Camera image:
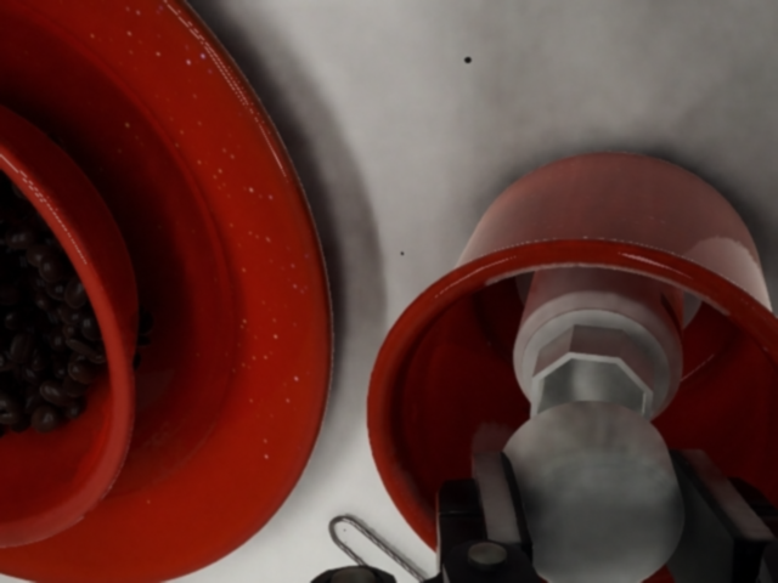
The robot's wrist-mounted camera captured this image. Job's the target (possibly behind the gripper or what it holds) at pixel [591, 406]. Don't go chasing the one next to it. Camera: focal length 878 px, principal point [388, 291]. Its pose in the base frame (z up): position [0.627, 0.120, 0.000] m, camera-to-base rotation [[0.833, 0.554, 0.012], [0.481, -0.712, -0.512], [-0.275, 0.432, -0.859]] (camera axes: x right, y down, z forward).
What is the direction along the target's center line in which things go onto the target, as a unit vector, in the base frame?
[0.00, 0.00, -1.00]

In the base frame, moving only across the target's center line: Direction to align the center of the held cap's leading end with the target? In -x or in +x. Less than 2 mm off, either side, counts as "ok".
ok

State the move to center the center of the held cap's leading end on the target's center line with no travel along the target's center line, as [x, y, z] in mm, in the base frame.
[-0.1, -0.5, 0.0]

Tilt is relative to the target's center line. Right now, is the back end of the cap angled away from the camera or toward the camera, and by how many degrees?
Toward the camera, 4 degrees

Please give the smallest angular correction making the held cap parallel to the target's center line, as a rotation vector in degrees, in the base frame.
[11, -11, 0]

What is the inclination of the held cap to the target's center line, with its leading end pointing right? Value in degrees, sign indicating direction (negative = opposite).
-15
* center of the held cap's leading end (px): [583, 476]
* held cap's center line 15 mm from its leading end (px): [599, 527]
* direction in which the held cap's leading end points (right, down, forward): [0.02, -0.39, 0.92]
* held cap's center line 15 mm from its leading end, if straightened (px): [575, 529]
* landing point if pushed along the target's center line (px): [592, 404]
